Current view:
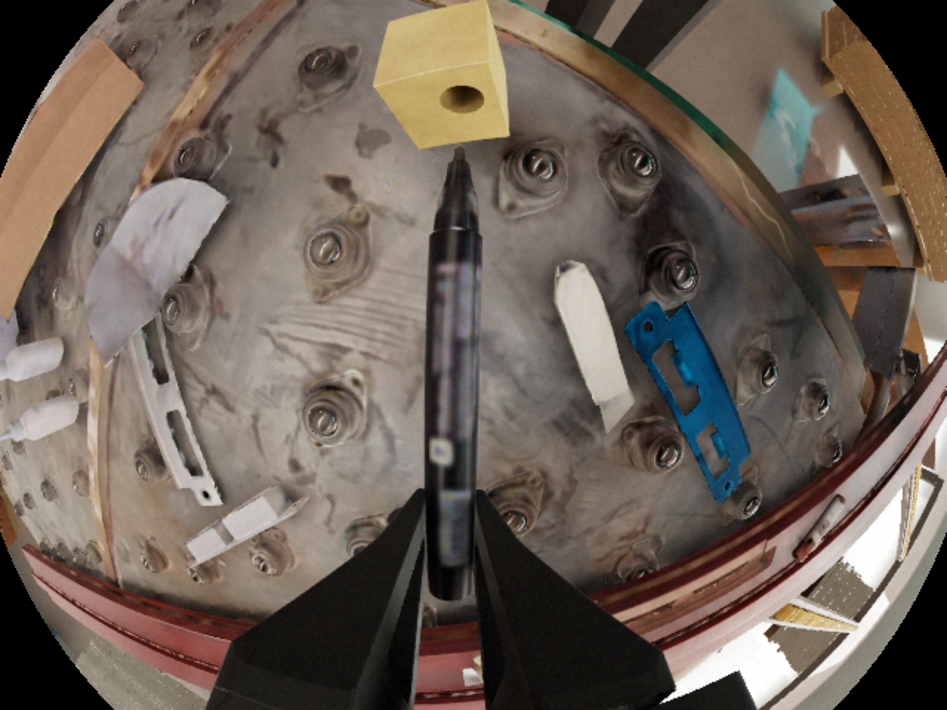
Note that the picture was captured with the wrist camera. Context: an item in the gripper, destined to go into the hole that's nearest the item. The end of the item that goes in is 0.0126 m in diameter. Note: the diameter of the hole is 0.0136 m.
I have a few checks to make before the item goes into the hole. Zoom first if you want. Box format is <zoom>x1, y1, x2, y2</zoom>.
<zoom>350, 60, 610, 320</zoom>
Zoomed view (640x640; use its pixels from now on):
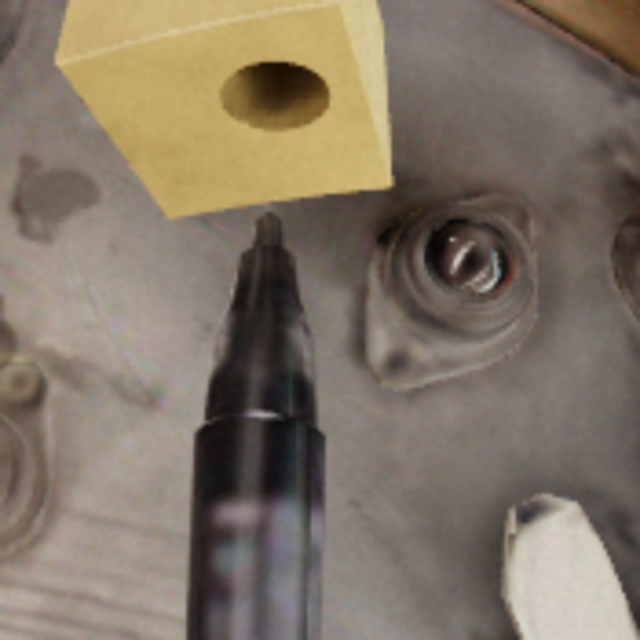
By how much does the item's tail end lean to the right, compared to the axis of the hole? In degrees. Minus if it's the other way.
-1
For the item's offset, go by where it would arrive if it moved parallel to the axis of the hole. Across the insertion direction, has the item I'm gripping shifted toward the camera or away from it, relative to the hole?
It has shifted away from the camera.
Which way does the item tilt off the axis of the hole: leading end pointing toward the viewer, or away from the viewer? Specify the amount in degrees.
3° toward
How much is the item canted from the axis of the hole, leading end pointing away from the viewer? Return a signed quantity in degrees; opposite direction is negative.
-3
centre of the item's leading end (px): [269, 214]
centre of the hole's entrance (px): [275, 97]
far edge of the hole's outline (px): [274, 130]
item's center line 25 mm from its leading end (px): [261, 393]
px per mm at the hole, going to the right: 8.1
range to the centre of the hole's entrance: 11.6 cm
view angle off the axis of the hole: 46°
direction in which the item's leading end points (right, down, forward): [0.02, -1.00, -0.02]
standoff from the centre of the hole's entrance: 0.0142 m
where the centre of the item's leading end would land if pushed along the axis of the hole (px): [271, 132]
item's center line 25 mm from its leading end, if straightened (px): [265, 389]
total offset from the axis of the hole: 0.0073 m
